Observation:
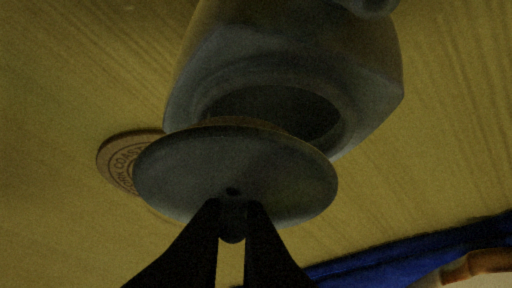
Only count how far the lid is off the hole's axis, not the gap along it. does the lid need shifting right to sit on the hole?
yes
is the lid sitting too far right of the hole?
no
